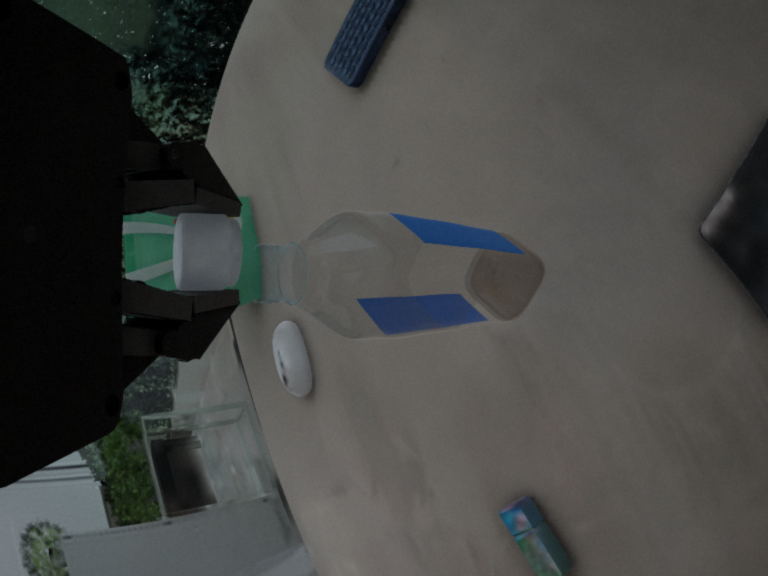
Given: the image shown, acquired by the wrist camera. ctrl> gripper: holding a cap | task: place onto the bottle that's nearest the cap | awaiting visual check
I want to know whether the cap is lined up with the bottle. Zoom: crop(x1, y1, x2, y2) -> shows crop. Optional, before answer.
crop(130, 150, 290, 310)
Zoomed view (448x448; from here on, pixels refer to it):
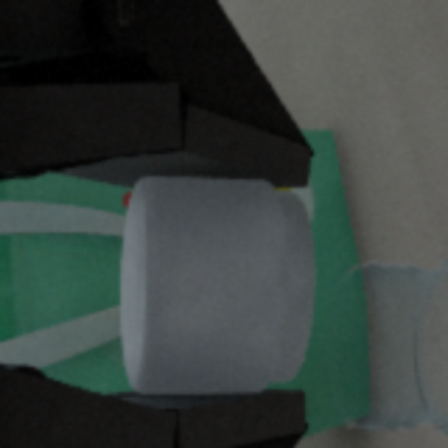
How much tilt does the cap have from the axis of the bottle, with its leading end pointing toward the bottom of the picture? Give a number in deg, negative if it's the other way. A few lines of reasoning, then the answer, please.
Leading end at (287, 286)
20 mm back along its center line: (161, 284)
If it were straight, that would be at (161, 283)
The difference has a component of 1.0 px toward the bottom of the picture
At about 6.87 px/mm, that's 1.0 / 6.87 = 0.1 mm
Its rear end leans asin(0.1 / 20) = 0° that way
Answer: 0
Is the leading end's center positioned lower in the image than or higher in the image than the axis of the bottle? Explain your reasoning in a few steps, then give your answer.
Leading end at (287, 286), bottle at (361, 346)
Gap along the axis ≈ 12.0 mm
Pushed straight on, it lands at (359, 288)
Its miss has a component of 58.0 px toward the top of the picture
Scale that way ≈ 6.38 px/mm
Offset = 58.0 / 6.38 = 9.1 mm
Answer: Higher
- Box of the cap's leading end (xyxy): [263, 191, 315, 382]
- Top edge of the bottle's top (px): (363, 260)
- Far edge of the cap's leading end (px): (264, 288)
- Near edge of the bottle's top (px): (394, 349)
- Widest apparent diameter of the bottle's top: 170 px
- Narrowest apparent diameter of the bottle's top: 61 px
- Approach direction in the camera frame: [0.76, -0.02, 0.64]
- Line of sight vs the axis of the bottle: 69 degrees
